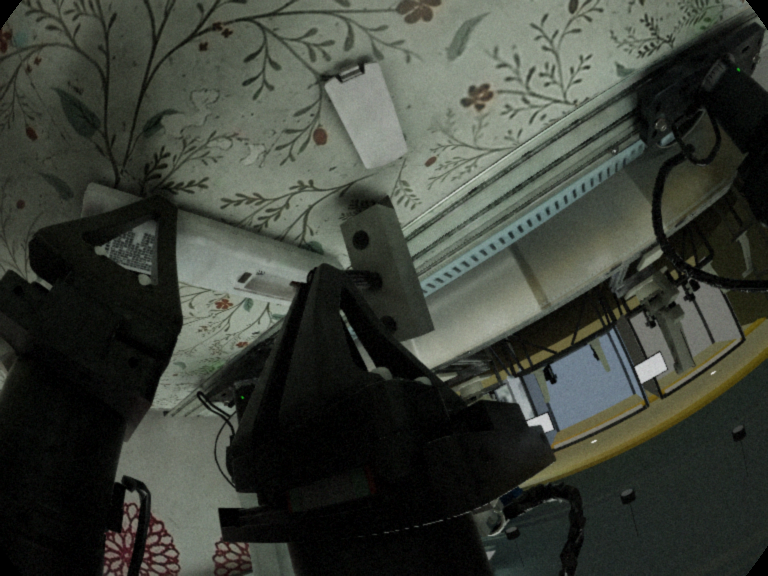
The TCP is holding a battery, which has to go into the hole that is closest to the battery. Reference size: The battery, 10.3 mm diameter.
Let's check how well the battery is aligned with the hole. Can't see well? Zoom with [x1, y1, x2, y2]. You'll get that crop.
[310, 240, 410, 340]
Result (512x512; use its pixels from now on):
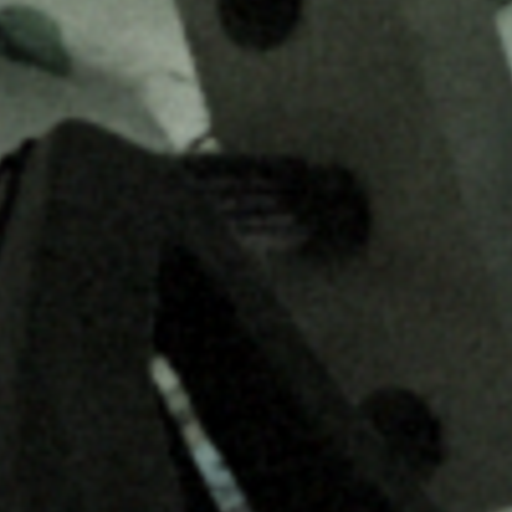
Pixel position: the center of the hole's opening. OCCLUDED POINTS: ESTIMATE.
(325,216)
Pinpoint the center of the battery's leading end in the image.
(285,200)
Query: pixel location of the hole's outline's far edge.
(281,218)
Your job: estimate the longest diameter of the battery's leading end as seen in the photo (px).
96 px
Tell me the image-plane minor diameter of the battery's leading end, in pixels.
81 px
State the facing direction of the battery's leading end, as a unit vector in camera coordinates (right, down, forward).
[0.47, -0.04, 0.88]
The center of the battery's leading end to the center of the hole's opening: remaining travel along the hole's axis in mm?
2.7 mm
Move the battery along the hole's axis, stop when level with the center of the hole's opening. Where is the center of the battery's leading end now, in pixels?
(299,199)
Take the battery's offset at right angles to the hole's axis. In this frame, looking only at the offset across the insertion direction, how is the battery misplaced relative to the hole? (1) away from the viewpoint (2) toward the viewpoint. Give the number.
1
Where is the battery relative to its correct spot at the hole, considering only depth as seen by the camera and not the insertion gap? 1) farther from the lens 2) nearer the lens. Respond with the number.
1
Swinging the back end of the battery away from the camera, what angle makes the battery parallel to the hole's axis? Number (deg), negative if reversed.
3
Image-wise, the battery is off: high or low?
High
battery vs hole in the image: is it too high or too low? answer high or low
high
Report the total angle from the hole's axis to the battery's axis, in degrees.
3 degrees
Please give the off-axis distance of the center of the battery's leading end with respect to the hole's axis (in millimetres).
3.8 mm
